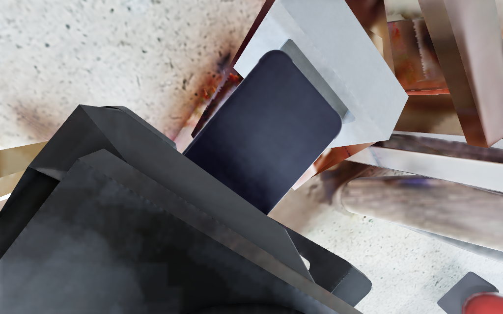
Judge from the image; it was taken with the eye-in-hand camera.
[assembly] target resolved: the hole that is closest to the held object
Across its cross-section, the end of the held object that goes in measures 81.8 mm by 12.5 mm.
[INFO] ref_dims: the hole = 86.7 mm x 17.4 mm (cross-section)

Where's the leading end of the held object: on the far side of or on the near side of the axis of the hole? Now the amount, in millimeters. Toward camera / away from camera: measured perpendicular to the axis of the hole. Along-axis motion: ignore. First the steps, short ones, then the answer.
Leading end at (312, 86), hole at (318, 86)
Gap along the axis ≈ 14.9 mm
Pushed straight in, it lands at (321, 73)
Its miss has a component of 12.6 px to the near side
Scale that way ≈ 1.05 px/mm
Offset = 12.6 / 1.05 = 12.0 mm
Answer: Near side, 12.0 mm

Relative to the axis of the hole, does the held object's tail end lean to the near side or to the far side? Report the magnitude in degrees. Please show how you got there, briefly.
If it were straight, the held object would be seen about 46° from end-on
It's seen about 66° from end-on
Its tail end leans 66 - 46 = 20° to the far side, so its leading end points to the near side
Answer: Far side, 20°
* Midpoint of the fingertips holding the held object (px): (219, 195)
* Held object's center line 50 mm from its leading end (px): (267, 138)
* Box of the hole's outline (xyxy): [276, 36, 357, 125]
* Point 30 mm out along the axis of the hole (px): (300, 111)
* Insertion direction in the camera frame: [0.57, -0.77, 0.30]
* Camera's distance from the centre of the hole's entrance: 17.1 cm
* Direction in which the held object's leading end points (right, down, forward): [0.65, -0.76, -0.04]
